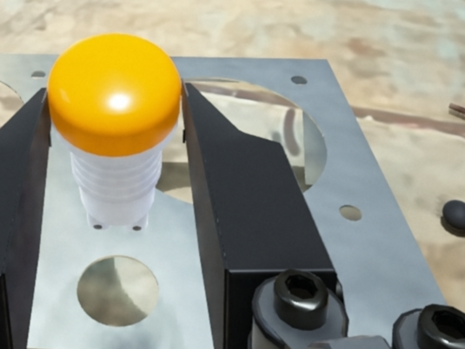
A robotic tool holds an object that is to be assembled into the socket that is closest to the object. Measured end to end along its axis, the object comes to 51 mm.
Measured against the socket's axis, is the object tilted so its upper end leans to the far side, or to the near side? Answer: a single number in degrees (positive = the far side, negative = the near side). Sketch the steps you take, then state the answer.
If it were straight, the object would be seen about 46° from end-on
It's seen about 31° from end-on
Its upper end leans 46 - 31 = 15° to the near side, so its leading end points to the far side
Final answer: -15
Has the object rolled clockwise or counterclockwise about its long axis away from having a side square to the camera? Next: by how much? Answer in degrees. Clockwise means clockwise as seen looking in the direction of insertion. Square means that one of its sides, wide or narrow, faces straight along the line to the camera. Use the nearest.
Clockwise, 3°
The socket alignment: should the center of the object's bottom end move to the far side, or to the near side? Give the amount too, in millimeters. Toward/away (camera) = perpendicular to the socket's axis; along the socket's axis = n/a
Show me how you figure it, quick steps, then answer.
Leading end at (118, 211), socket at (117, 288)
Gap along the axis ≈ 25.8 mm
Pushed straight in, it lands at (120, 288)
Its miss has a component of 0.7 px to the far side
Scale that way ≈ 3.33 px/mm
Offset = 0.7 / 3.33 = 0.2 mm
Final answer: Near side, 0.2 mm
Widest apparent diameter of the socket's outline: 82 px
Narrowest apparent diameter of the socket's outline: 72 px
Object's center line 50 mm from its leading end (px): (113, 70)
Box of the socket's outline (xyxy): [76, 255, 158, 326]
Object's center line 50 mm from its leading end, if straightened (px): (113, 33)
